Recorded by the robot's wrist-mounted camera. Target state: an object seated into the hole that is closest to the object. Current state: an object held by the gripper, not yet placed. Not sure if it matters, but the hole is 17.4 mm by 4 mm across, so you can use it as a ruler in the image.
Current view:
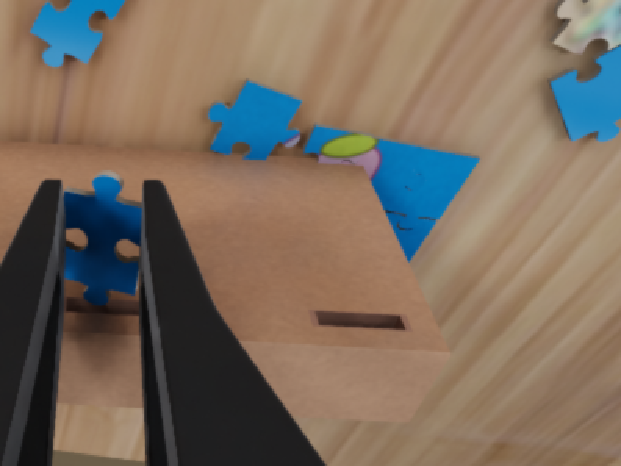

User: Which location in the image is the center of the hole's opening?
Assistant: (109, 306)

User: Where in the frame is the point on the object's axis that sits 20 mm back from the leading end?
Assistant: (104, 221)

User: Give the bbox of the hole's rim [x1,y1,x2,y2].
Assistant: [65, 297, 152, 316]

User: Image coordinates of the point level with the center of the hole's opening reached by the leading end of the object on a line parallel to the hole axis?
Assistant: (95, 306)

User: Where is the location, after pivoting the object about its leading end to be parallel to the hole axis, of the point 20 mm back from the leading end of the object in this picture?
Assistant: (102, 223)

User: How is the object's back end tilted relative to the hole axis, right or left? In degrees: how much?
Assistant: 1 deg right

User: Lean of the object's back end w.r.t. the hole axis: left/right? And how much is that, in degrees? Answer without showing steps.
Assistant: 1 deg right

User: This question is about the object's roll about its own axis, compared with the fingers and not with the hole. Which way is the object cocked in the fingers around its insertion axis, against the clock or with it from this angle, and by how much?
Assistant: With the clock, 14°

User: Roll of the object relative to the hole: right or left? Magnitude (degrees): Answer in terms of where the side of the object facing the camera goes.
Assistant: 15 deg left

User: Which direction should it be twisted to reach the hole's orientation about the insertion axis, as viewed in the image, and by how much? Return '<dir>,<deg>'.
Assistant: counterclockwise,15

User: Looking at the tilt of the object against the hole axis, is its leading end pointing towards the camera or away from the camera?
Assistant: Towards
